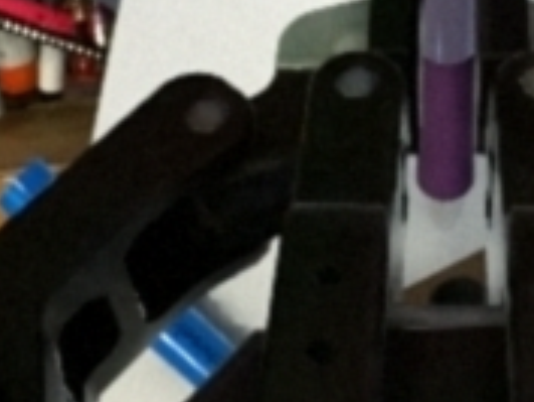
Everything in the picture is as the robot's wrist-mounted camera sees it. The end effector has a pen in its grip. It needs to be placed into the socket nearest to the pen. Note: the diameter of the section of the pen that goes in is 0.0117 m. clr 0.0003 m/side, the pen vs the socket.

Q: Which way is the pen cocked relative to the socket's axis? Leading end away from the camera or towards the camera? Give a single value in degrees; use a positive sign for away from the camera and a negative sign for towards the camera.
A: +8
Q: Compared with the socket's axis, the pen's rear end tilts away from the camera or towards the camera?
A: towards
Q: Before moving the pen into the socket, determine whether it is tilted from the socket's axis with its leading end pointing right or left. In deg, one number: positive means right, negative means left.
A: -5
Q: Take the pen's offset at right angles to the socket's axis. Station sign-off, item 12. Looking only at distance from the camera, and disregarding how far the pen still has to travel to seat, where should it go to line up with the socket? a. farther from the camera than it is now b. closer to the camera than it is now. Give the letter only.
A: a
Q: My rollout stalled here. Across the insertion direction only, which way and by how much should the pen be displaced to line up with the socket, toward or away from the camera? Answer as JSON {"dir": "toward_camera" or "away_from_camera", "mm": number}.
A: {"dir": "away_from_camera", "mm": 2.6}
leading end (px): [444, 224]
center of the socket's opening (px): [458, 298]
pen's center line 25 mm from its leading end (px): [445, 147]
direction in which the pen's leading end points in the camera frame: [0.01, 0.75, 0.67]
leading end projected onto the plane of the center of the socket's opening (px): [456, 308]
